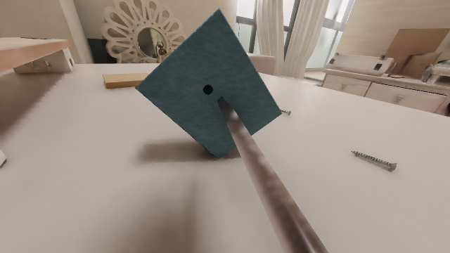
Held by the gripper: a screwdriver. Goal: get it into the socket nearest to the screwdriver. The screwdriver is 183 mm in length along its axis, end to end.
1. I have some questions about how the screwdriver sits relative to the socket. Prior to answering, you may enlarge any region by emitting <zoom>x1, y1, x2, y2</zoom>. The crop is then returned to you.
<zoom>160, 60, 260, 160</zoom>
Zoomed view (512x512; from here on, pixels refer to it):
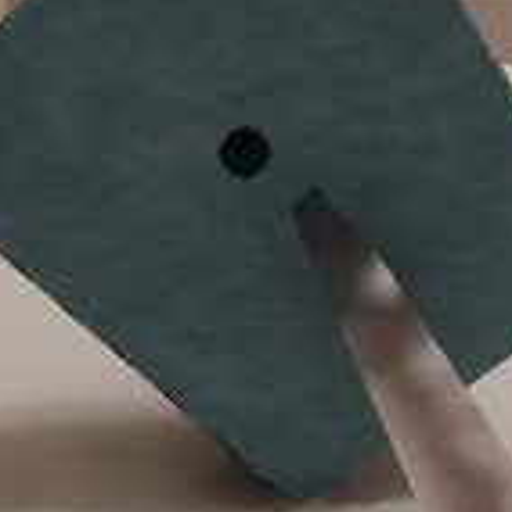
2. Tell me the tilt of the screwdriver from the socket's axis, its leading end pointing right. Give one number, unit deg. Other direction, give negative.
-1
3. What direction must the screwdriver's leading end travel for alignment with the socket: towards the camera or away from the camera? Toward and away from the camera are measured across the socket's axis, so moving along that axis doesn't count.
Towards
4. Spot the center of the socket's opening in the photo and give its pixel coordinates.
(245, 153)
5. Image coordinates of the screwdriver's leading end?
(308, 196)
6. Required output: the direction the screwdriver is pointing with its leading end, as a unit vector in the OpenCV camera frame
[-0.19, -0.47, 0.86]
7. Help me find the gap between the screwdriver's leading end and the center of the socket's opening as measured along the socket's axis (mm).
14.7
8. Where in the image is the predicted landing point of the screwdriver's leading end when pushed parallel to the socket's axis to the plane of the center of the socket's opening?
(288, 155)
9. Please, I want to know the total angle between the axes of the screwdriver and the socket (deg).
1
